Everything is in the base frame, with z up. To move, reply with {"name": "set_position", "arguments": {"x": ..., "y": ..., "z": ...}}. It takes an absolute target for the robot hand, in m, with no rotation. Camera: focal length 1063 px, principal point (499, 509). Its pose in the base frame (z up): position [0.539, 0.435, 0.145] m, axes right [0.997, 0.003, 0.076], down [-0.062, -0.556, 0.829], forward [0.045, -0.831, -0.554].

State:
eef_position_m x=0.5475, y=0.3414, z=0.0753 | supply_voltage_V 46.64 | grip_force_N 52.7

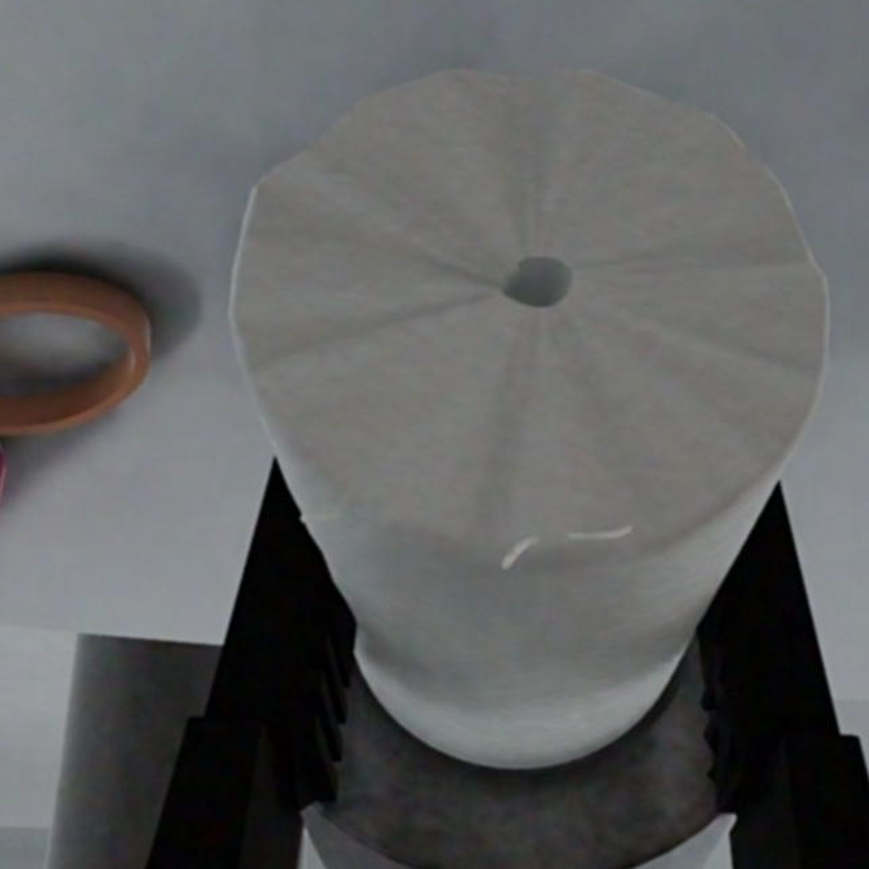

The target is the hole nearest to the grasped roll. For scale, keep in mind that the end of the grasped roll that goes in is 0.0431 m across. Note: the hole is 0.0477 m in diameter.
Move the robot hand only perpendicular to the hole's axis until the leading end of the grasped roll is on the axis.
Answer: {"name": "set_position", "arguments": {"x": 0.5480, "y": 0.3414, "z": 0.0730}}
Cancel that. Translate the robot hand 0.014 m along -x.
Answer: {"name": "set_position", "arguments": {"x": 0.5335, "y": 0.3414, "z": 0.0753}}
